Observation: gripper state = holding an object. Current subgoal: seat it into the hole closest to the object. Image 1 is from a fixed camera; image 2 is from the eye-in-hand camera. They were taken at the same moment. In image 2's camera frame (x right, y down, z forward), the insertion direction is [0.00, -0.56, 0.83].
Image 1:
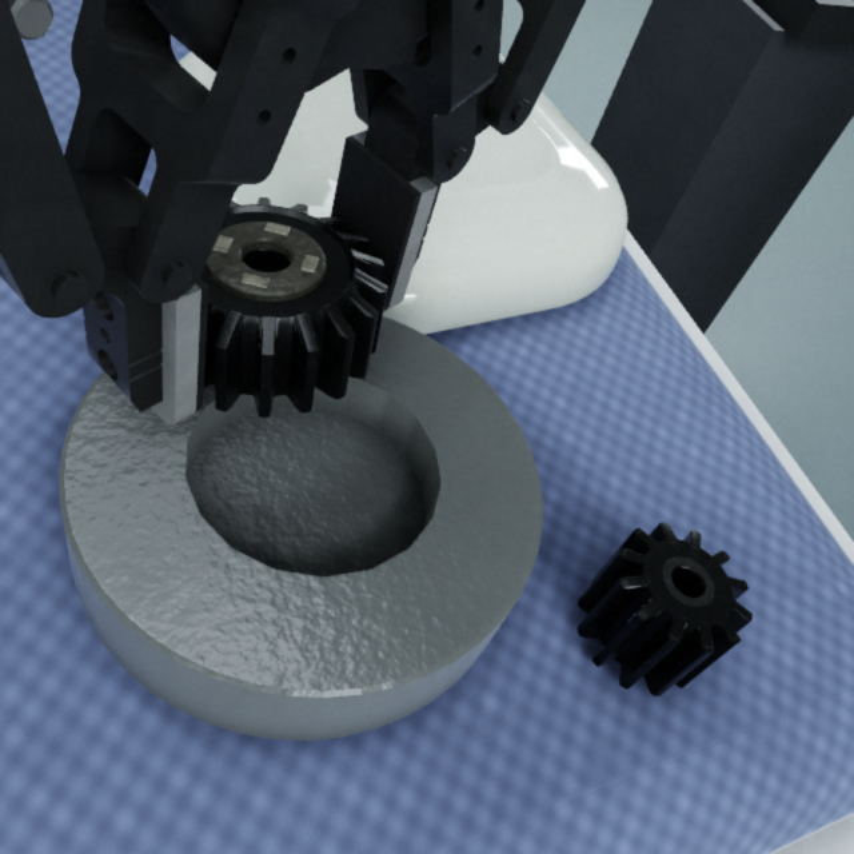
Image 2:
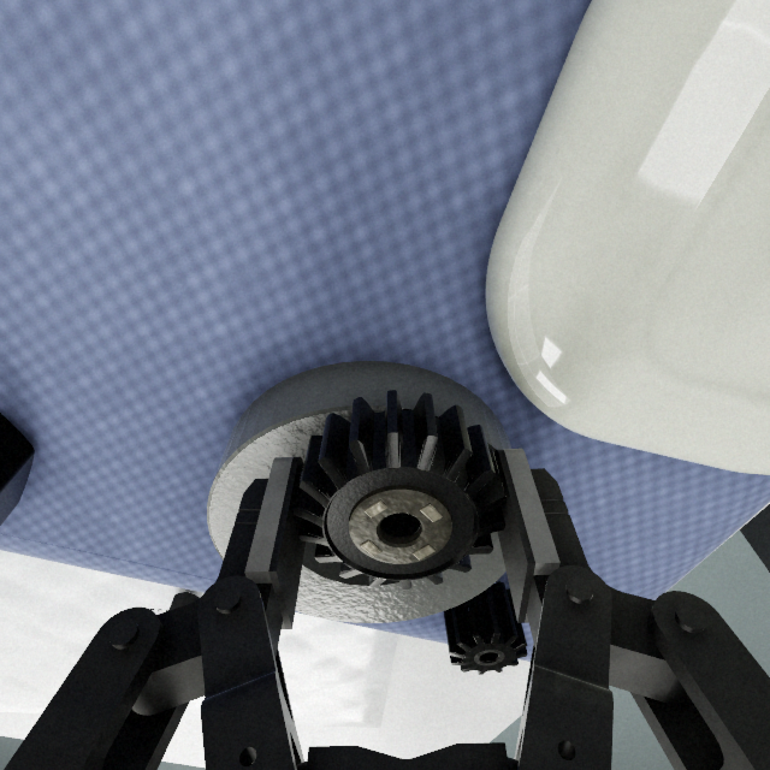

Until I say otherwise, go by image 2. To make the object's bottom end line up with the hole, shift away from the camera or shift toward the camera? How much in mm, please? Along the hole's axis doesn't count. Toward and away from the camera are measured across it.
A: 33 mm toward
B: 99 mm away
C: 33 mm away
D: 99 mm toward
C
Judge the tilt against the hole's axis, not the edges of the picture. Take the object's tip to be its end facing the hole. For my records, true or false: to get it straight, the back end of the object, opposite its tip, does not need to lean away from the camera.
False
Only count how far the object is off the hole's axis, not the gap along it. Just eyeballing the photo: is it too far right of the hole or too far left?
It's too far right.
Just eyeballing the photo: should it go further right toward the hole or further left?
It should go further left.
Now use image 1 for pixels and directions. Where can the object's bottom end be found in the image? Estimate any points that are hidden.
[262, 334]
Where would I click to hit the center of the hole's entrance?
[317, 462]
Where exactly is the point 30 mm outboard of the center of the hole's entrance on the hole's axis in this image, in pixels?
[338, 368]
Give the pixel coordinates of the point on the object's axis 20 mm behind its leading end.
[266, 264]
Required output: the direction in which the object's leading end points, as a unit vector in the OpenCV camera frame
[-0.18, 0.65, 0.73]
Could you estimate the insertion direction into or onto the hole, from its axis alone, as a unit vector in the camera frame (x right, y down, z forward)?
[-0.23, 0.62, 0.75]
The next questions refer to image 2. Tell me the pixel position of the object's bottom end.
[398, 469]
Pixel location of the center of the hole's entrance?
[368, 534]
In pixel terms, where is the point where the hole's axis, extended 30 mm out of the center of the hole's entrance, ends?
[365, 622]
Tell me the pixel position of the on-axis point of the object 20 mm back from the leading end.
[400, 522]
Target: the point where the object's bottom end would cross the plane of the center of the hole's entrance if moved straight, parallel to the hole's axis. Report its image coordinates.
[398, 457]
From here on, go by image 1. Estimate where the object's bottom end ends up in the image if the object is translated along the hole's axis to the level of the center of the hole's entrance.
[261, 349]
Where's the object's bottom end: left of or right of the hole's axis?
Left
